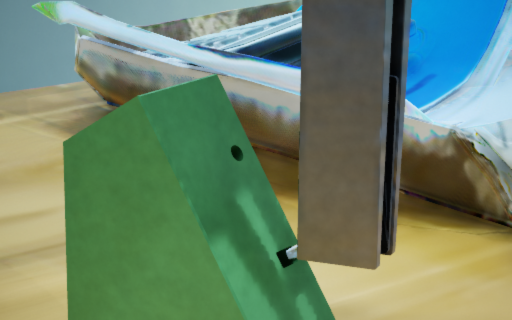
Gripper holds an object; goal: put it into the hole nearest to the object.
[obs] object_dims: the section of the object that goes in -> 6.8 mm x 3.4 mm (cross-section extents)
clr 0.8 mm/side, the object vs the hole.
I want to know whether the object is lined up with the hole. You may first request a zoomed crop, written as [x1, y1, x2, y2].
[240, 210, 340, 310]
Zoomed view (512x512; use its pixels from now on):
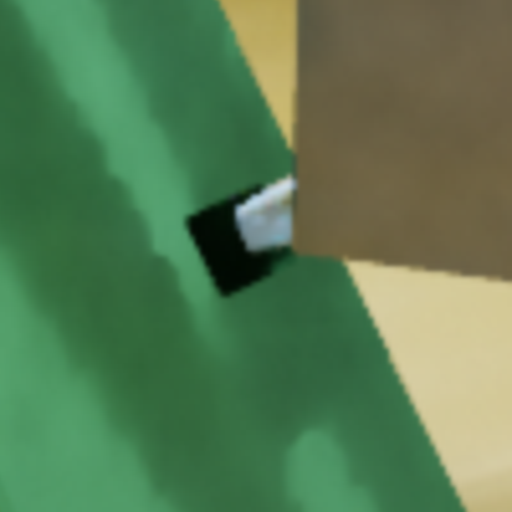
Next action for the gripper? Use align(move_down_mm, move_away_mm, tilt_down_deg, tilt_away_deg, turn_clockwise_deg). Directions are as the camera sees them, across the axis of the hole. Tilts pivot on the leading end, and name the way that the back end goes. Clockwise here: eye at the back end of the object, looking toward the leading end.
align(0.6, 1.6, -6, -7, 3)
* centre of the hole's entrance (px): [241, 239]
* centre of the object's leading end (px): [251, 223]
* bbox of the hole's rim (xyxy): [182, 180, 300, 299]
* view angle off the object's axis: 60 deg
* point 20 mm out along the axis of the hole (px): [499, 115]
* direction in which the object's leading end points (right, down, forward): [-0.81, 0.31, 0.49]
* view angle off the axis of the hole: 53 deg
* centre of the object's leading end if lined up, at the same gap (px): [270, 225]
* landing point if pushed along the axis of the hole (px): [222, 237]
